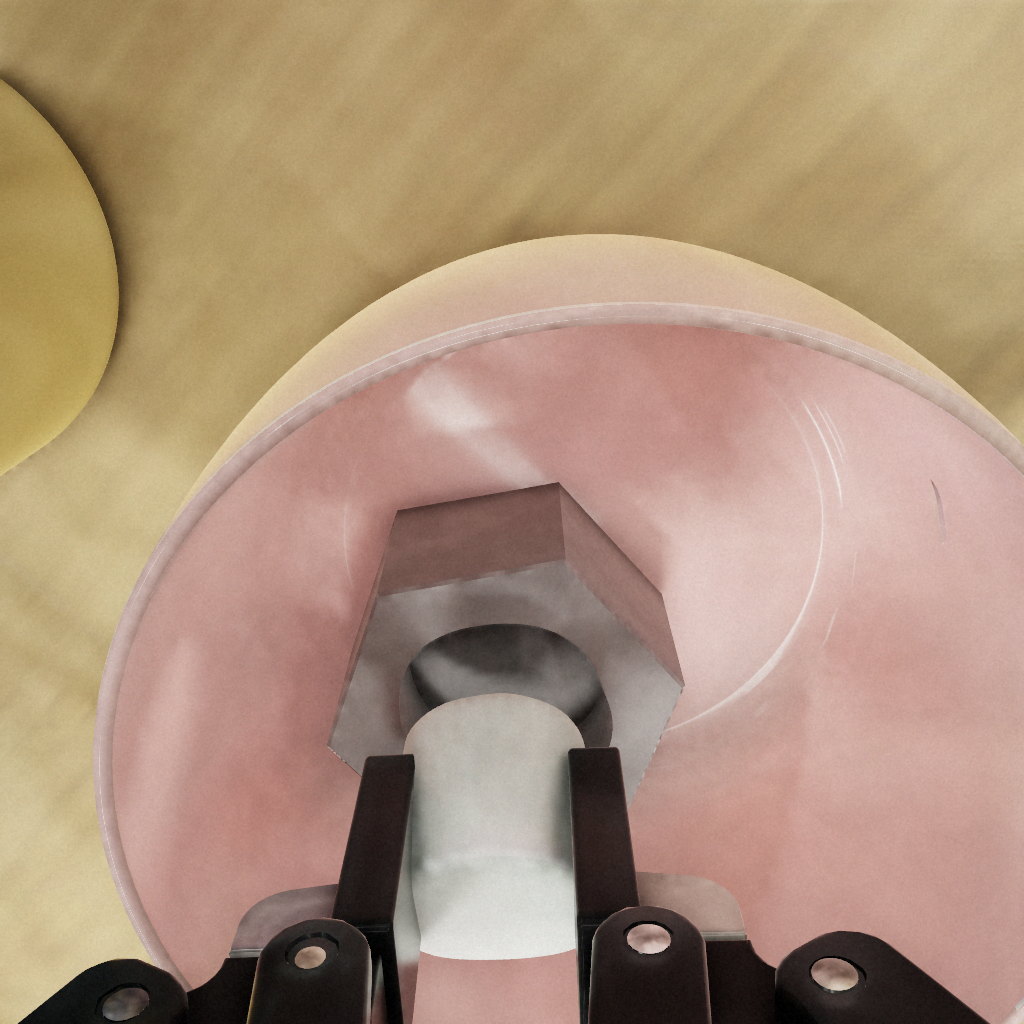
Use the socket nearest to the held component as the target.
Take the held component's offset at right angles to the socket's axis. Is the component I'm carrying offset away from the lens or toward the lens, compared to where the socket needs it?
It's offset toward the lens.

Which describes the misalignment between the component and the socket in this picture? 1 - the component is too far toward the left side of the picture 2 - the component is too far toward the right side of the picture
1

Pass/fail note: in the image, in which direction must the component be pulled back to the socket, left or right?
Right

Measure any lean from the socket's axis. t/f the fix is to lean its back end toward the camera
true

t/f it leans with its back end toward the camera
false

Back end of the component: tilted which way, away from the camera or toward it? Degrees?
Away from the camera, 19°
